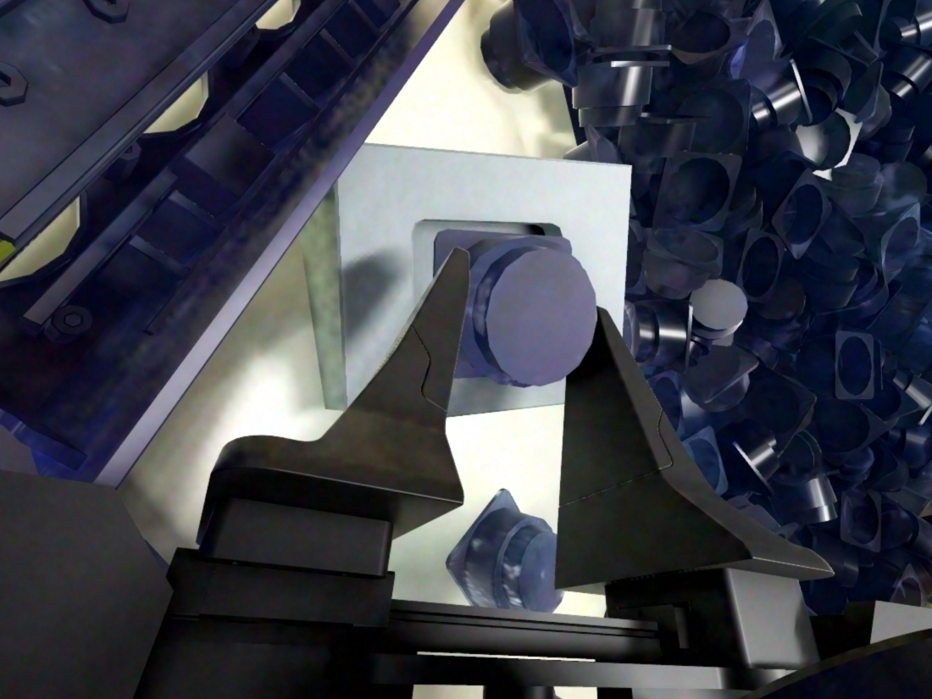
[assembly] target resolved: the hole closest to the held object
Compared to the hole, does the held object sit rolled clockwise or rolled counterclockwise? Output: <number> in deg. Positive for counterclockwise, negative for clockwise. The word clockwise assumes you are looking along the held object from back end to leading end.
-2

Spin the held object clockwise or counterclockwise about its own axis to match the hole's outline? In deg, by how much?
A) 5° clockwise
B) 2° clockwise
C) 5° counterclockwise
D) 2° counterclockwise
D

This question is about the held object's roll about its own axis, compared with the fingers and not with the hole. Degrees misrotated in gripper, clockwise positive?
-19°

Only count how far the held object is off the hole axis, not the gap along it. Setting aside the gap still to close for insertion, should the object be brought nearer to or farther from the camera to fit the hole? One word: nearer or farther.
nearer

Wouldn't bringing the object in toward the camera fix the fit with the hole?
Yes

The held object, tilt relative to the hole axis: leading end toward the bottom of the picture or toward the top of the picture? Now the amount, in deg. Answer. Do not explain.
1° down

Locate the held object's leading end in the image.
[502, 305]

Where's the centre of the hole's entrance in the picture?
[490, 300]

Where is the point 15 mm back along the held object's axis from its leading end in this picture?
[521, 311]

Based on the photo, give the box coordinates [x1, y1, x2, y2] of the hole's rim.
[410, 218, 563, 382]

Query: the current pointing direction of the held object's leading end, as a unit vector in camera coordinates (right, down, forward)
[-0.37, -0.15, 0.92]

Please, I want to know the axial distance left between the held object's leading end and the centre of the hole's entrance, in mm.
5

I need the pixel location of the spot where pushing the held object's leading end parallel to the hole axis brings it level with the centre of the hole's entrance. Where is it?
[496, 303]

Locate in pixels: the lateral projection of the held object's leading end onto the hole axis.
[496, 302]

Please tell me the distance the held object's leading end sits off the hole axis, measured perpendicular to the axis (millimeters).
2
